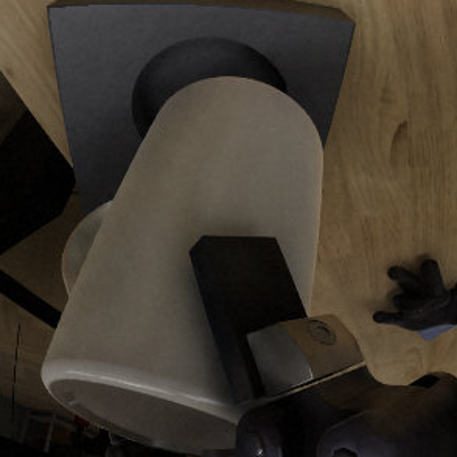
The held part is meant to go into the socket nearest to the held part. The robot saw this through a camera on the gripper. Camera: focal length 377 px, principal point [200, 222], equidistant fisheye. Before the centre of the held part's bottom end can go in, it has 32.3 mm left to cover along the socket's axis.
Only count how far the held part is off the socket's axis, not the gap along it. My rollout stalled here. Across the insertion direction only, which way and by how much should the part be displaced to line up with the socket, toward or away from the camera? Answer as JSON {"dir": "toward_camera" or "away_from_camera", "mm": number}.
{"dir": "toward_camera", "mm": 6}

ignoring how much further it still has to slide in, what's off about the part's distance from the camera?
it's too far

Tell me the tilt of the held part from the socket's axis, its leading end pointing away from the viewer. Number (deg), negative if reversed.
0.8

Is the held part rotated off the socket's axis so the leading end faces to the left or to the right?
Right

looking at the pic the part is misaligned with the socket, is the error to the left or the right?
to the right
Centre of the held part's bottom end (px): [234, 156]
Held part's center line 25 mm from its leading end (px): [226, 188]
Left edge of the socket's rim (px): [131, 110]
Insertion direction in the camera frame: [0.07, -0.71, 0.70]
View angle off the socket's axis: 28.6°
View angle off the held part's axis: 34.7°
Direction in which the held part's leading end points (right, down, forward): [0.22, -0.68, 0.70]
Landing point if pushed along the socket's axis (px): [234, 123]
